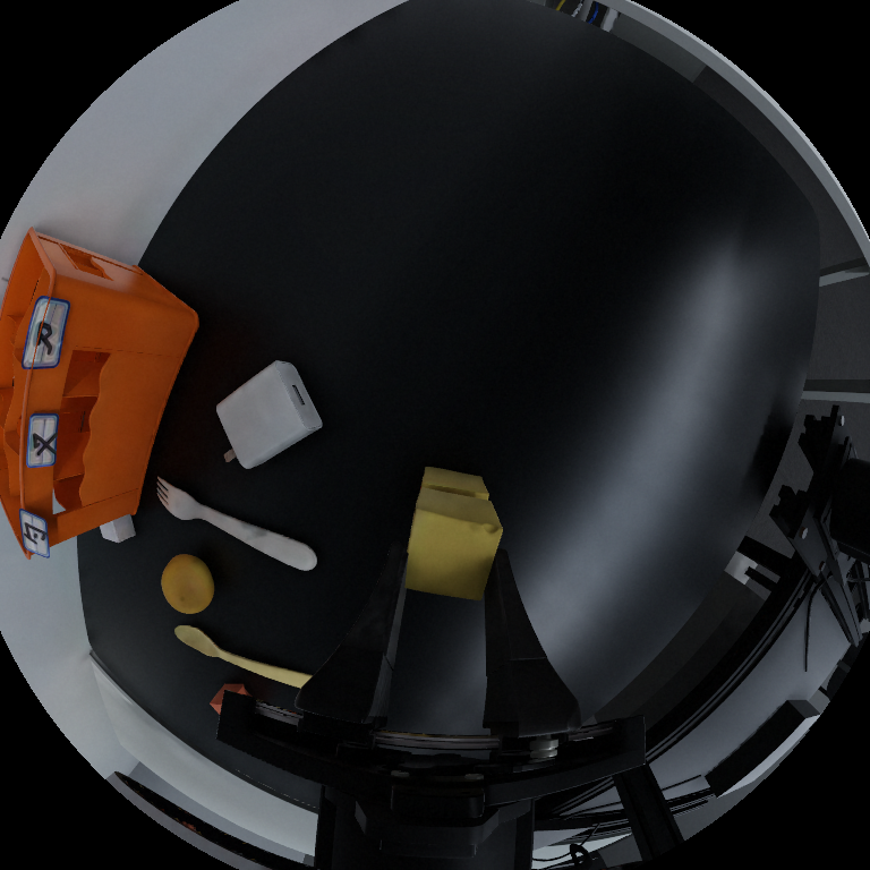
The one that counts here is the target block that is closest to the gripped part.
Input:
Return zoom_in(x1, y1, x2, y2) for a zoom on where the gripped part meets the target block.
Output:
zoom_in(360, 460, 500, 600)
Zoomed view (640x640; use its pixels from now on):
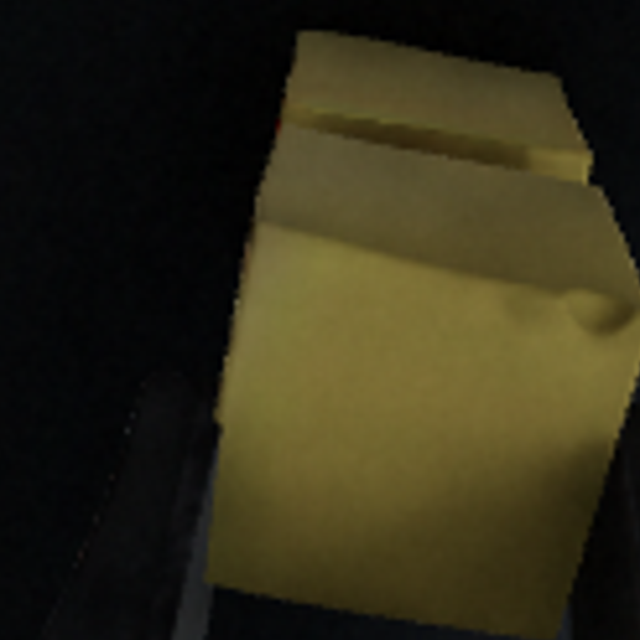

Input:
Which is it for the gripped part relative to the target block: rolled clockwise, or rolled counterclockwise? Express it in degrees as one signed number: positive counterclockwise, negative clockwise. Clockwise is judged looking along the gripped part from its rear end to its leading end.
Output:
0

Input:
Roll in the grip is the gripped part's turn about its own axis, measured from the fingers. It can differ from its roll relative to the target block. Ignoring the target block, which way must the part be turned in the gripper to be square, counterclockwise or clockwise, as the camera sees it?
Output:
It must be turned counterclockwise in the gripper.

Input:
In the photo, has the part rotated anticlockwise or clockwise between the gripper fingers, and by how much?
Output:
It has rotated 7° clockwise between the fingers.

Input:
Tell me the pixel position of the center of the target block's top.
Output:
[408, 276]

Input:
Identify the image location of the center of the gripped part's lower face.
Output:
[409, 307]

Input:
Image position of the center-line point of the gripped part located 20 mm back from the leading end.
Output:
[410, 386]

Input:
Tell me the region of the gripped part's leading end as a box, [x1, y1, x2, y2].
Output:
[221, 121, 605, 474]

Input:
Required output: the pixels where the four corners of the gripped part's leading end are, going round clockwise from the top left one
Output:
[279, 121], [605, 182], [530, 474], [221, 419]

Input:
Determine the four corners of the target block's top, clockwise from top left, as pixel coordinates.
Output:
[282, 99], [597, 159], [526, 437], [227, 384]

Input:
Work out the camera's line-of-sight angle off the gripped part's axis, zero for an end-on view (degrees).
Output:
22

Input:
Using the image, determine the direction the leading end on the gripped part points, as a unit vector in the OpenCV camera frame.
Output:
[0.04, -0.10, 0.99]

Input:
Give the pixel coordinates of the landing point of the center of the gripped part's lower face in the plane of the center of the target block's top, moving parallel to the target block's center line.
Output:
[409, 279]
